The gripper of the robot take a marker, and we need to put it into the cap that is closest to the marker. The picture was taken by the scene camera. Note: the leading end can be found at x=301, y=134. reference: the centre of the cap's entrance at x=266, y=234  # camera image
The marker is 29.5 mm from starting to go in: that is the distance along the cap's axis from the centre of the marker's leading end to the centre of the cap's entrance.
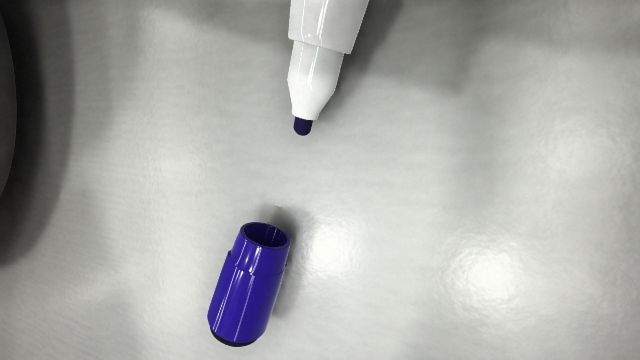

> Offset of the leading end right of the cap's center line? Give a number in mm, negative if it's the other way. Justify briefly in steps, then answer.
Leading end at x=301, y=134, cap at x=266, y=234
Gap along the axis ≈ 29.5 mm
Pushed straight in, it lands at x=268, y=232
Its miss has a component of 1.7 px right
Scale that way ≈ 3.56 px/mm
Offset = 1.7 / 3.56 = 0.5 mm
Answer: 0.5
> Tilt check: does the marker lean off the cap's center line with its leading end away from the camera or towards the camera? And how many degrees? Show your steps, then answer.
Leading end at x=301, y=134
20 mm back along its center line: x=318, y=54
If it were straight, that would be at x=326, y=57
The difference has a component of 1.6 px towards the camera
At about 0.5 px/mm, that's 1.6 / 0.5 = 3.2 mm
Its back end leans asin(3.2 / 20) = 9° that way, so its leading end points away from the camera
Answer: away, 9°
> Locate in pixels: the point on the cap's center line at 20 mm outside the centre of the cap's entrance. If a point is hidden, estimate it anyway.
x=287, y=168
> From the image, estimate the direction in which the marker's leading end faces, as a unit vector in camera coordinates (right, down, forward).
[-0.23, 0.89, 0.41]
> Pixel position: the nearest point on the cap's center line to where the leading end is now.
x=299, y=134
